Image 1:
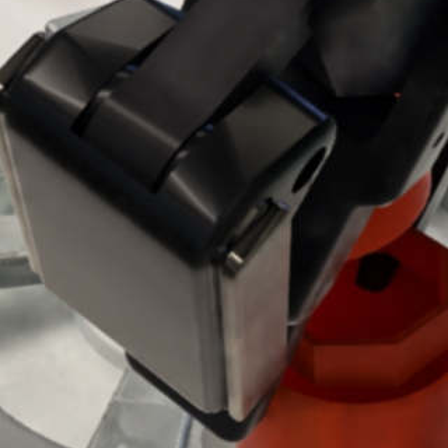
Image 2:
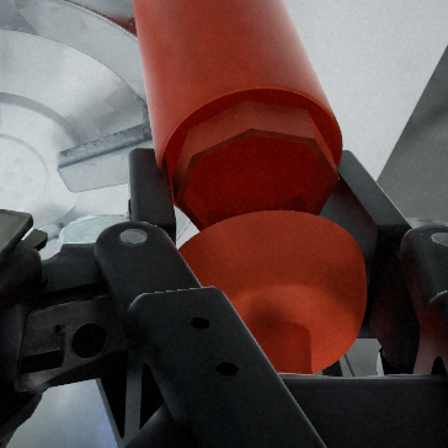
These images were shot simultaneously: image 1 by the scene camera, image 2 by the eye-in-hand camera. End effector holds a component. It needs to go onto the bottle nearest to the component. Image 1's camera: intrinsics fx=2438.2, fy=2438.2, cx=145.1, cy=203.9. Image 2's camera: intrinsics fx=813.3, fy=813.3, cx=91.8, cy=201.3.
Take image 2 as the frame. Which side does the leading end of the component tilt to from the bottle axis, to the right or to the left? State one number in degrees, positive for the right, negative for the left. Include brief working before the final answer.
Leading end at (260, 279)
10 mm back along its center line: (270, 325)
If it were straight, that would be at (269, 326)
The difference has a component of 0.8 px to the right
At about 6.08 px/mm, that's 0.8 / 6.08 = 0.1 mm
Its rear end leans asin(0.1 / 10) = 1° that way, so its leading end points to the left
Answer: -1
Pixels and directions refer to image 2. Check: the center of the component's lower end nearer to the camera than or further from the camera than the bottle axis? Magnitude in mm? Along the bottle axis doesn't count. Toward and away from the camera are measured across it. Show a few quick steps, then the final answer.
Image 2: leading end at (260, 279), bottle at (255, 190)
Image 1: leading end at (302, 180), bottle at (354, 277)
Let g be the gap along the axis, d the offset away from image 2's camera, and s the offset to the right in image 2
s ≈ -2.0 mm
In image 2 it looks 15.7 mm out along the axis: 0.71 g + 0.7 d + 0.01 s = 15.7
In image 1 it looks -7.0 mm across the axis (right is positive): -0.95 d - 0.3 s = -7.0
Solving: g = 14.3 mm, d = 8.0 mm
Answer: Further, 8.0 mm
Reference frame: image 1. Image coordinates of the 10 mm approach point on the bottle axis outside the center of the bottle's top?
(353, 223)
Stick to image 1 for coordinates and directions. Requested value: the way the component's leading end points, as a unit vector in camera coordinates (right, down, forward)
[0.06, 0.75, 0.66]
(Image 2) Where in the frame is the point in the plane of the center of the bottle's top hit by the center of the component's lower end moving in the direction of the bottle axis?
(250, 221)
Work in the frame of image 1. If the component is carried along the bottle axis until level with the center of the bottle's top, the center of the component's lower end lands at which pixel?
(304, 257)
